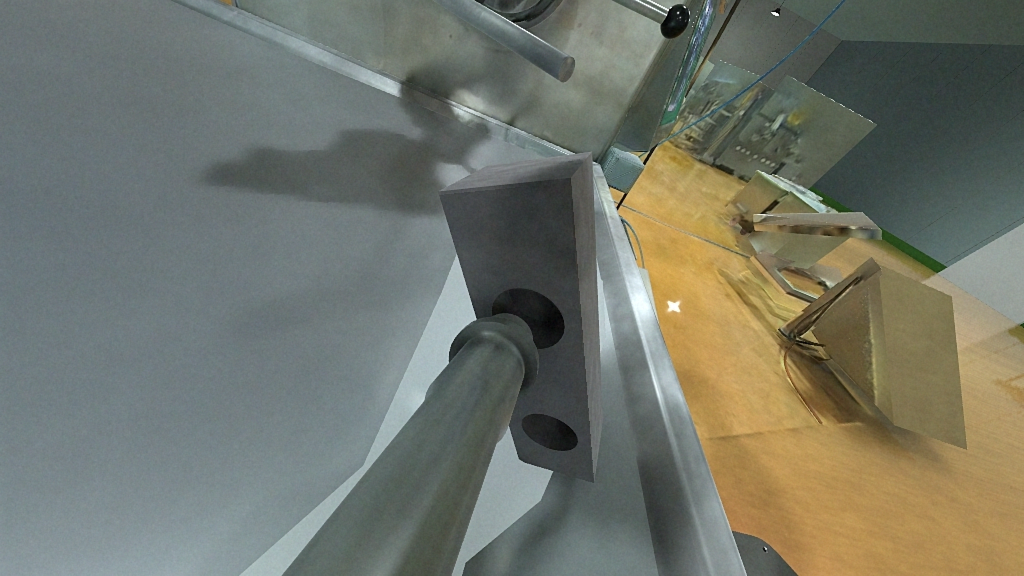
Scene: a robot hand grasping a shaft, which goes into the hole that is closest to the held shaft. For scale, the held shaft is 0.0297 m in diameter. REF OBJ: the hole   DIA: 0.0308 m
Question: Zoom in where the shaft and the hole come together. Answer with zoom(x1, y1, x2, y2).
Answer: zoom(270, 160, 660, 550)
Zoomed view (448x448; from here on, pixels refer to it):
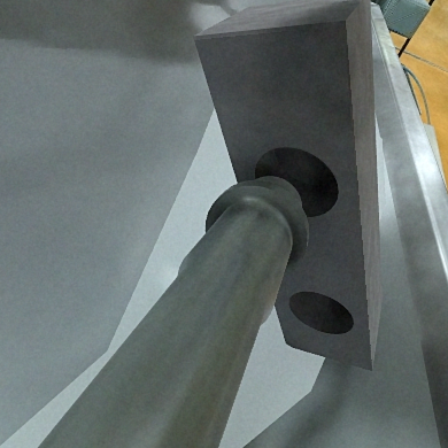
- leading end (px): (272, 204)
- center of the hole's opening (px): (295, 184)
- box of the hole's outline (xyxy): [255, 147, 338, 217]
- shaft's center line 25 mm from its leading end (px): (252, 239)
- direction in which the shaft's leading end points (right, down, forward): [0.20, -0.23, 0.95]
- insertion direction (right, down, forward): [0.36, -0.53, 0.77]
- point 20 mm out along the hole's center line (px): (274, 224)
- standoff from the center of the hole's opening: 8.0 mm
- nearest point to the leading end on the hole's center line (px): (287, 199)
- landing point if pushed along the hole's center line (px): (280, 189)
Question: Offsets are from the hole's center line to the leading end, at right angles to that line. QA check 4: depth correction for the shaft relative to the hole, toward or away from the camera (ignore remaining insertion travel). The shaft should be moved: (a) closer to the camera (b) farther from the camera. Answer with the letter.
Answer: a
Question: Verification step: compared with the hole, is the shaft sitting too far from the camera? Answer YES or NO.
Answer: YES
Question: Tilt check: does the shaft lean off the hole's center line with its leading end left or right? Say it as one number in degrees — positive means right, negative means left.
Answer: -0.5
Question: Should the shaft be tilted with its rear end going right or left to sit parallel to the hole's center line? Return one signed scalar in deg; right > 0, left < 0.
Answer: -0.5
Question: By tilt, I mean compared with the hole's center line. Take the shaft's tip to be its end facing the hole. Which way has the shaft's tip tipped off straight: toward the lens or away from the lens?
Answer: Away from the lens, by 22.7°.
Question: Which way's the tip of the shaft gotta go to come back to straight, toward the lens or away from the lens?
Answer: Toward
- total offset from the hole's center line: 7.0 mm
